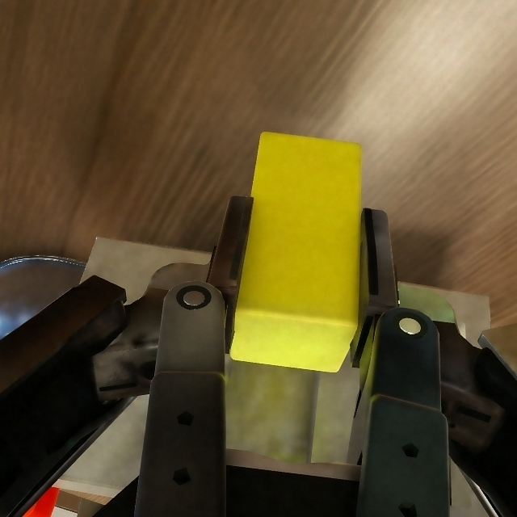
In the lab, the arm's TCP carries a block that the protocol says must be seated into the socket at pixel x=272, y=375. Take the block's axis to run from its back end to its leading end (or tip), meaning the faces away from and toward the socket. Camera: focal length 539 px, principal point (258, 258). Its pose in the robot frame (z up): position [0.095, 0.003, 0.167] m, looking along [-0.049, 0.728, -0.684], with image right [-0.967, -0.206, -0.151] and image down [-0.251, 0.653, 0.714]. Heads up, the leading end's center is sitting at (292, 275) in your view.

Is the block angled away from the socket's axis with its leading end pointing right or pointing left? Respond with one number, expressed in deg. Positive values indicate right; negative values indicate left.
-1

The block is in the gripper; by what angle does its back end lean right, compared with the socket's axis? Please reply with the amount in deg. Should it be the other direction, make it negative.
1

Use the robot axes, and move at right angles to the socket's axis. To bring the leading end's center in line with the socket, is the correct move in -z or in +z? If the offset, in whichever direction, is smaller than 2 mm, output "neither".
+z

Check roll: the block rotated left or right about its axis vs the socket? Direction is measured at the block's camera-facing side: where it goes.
Right

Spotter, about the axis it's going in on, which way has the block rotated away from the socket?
Counterclockwise

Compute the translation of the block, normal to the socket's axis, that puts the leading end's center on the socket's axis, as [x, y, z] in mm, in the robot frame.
[0.4, 5.2, 21.6]

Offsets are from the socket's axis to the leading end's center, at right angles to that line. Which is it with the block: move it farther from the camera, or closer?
Move it closer to the camera, 22.2 mm.

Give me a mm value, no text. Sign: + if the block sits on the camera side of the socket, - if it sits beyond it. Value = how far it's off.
-22.2

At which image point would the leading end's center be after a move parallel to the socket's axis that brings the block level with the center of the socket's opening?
(285, 315)

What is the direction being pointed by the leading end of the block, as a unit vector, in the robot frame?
[-0.13, 0.98, -0.17]

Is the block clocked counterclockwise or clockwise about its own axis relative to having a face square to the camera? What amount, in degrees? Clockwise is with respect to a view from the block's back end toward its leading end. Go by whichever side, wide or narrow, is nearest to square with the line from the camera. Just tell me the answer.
Counterclockwise, 5 degrees

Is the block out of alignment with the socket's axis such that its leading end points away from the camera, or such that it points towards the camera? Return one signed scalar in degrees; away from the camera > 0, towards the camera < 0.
-4

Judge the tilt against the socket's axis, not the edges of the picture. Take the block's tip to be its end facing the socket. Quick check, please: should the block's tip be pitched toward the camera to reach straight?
No

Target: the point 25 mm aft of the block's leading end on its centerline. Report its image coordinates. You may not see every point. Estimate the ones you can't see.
(302, 225)

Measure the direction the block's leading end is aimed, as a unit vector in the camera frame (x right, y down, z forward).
[-0.05, 0.55, 0.83]

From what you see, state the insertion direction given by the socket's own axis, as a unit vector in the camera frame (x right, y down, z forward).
[-0.03, 0.50, 0.87]

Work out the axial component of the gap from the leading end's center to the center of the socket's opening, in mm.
29.4 mm
